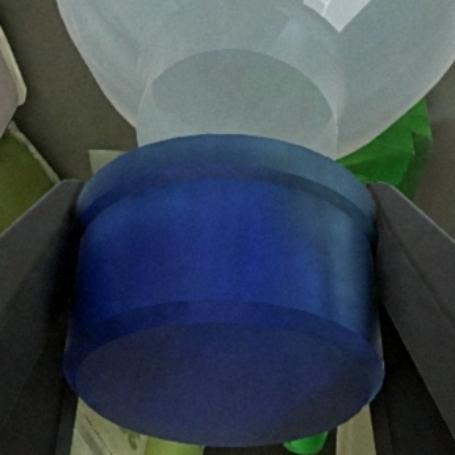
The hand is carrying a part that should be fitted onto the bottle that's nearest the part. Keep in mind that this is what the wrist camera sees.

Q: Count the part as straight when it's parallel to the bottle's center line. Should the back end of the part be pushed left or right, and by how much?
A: Left, 6°
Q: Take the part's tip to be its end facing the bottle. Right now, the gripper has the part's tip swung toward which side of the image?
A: Left
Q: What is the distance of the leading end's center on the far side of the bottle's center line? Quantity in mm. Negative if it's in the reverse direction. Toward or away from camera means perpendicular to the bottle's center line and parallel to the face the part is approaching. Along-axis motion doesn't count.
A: 3.5
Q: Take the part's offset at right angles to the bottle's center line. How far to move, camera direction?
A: 3.5 mm toward the camera.
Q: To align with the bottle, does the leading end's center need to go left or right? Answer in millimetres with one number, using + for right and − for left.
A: -0.4
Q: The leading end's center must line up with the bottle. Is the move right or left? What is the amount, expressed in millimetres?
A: 0.4 mm left
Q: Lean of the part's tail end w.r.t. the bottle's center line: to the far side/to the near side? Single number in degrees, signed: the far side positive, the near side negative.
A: 17
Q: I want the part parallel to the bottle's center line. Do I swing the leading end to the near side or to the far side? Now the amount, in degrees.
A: 17 deg to the far side
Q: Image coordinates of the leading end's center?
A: [225, 226]
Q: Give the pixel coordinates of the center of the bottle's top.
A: [235, 137]
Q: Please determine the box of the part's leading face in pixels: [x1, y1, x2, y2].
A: [76, 133, 376, 300]
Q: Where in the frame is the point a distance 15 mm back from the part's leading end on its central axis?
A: [223, 346]
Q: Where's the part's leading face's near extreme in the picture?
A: [245, 134]
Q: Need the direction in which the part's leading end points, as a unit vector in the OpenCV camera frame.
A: [0.03, -0.73, 0.68]
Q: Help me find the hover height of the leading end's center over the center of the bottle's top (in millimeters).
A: 13.5
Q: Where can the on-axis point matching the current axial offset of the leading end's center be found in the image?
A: [225, 202]
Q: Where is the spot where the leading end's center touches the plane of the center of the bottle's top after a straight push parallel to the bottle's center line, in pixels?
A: [235, 159]
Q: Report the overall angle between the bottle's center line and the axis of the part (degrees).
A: 18
